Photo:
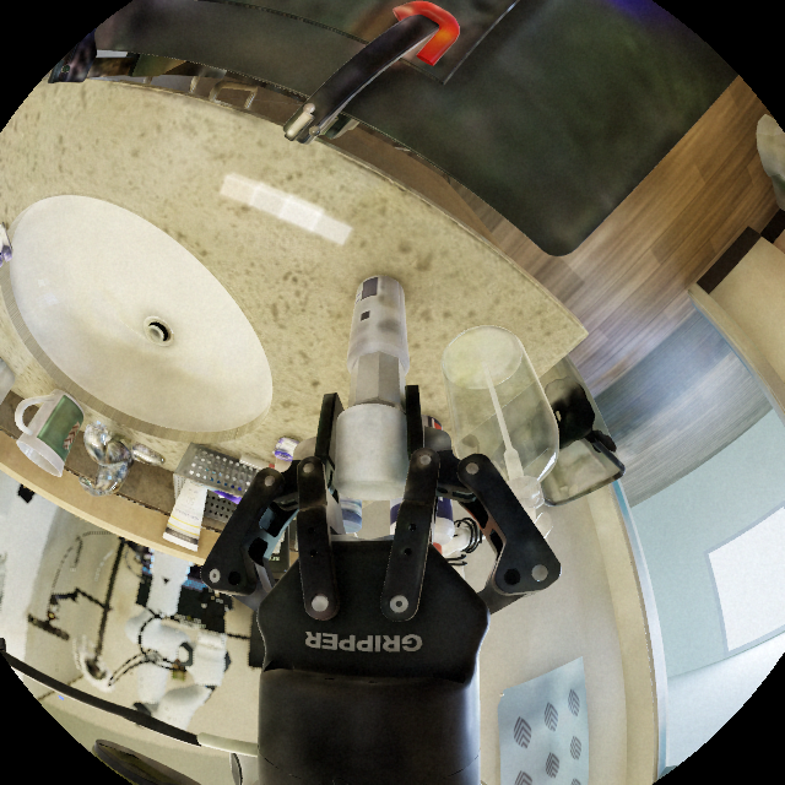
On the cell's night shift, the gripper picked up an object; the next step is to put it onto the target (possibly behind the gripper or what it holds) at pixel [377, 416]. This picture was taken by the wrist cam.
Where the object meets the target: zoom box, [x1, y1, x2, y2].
[300, 360, 450, 510]
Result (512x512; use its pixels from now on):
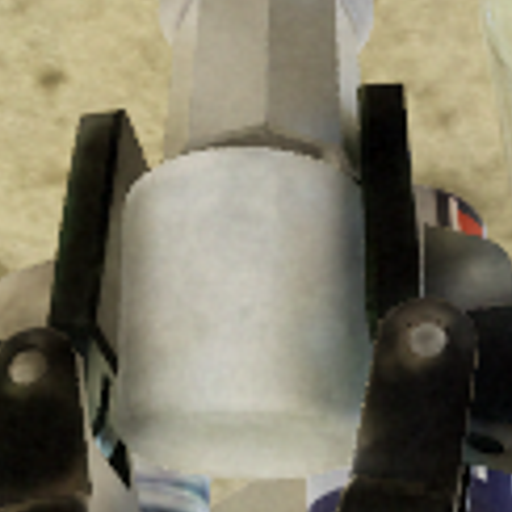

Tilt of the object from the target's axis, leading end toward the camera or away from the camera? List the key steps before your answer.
If it were straight, the object would be seen about 53° from end-on
It's seen about 60° from end-on
Its back end leans 60 - 53 = 7° away from the camera, so its leading end points toward the camera
Answer: toward

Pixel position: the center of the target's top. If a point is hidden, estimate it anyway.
[262, 191]

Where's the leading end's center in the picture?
[247, 205]

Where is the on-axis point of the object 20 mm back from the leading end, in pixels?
[245, 333]

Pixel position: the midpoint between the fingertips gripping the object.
[249, 135]

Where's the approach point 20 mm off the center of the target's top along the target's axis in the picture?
[260, 307]

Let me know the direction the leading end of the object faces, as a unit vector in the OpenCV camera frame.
[-0.02, -0.82, 0.57]

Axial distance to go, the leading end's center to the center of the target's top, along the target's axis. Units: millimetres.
2.8 mm

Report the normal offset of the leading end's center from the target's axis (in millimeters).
2.1
